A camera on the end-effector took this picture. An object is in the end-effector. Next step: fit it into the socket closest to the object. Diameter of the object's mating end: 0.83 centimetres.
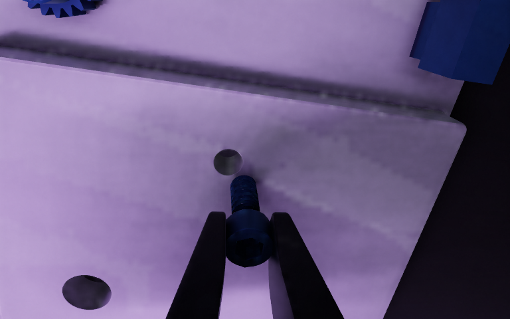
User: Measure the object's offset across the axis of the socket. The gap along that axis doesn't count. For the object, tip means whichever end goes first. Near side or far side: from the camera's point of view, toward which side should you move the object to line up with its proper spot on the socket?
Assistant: Near side
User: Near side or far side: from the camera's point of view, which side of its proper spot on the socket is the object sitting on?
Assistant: Far side
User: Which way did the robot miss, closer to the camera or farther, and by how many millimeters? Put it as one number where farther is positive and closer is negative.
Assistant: +7.6 mm
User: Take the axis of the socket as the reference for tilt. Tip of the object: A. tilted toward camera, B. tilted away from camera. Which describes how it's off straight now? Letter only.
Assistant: A
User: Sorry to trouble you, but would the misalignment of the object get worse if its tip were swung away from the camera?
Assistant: No
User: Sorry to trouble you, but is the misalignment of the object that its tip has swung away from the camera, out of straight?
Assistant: No
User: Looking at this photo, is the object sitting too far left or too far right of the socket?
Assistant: It's sitting too far right.
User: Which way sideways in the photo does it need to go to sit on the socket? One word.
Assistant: left
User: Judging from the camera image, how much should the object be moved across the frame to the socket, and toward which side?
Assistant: 4.1 mm toward the left
